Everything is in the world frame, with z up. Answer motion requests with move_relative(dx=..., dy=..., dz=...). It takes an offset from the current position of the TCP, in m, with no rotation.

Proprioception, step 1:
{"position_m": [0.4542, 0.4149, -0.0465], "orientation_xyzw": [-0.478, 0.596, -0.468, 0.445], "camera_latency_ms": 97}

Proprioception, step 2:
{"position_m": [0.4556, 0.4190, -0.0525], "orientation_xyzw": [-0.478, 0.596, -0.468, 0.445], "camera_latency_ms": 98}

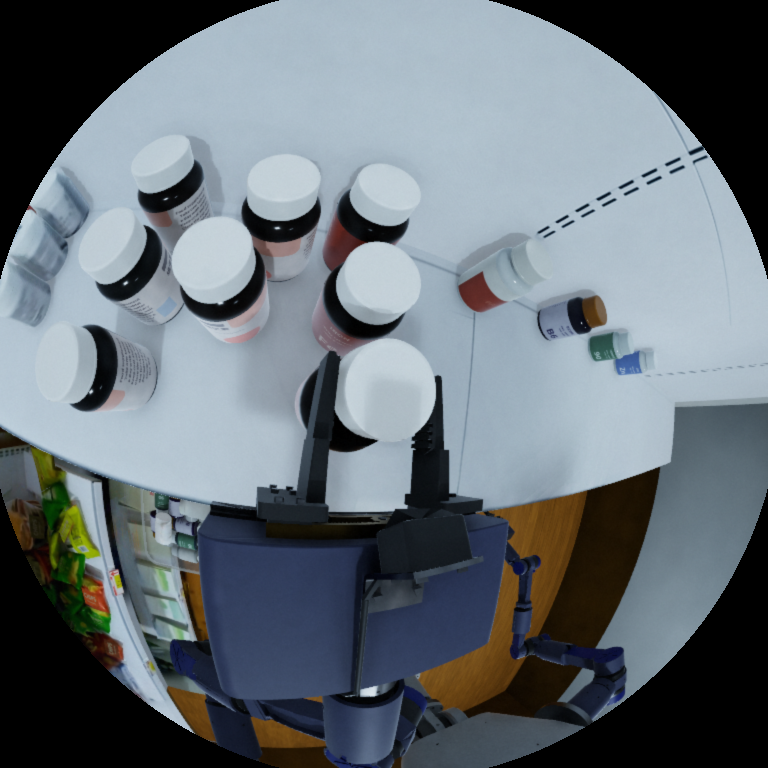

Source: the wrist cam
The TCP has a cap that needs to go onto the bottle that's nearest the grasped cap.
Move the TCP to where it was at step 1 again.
move_relative(dx=-0.0014, dy=-0.0041, dz=0.0060)
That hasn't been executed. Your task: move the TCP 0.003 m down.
move_relative(dx=0.0000, dy=0.0000, dz=-0.0030)
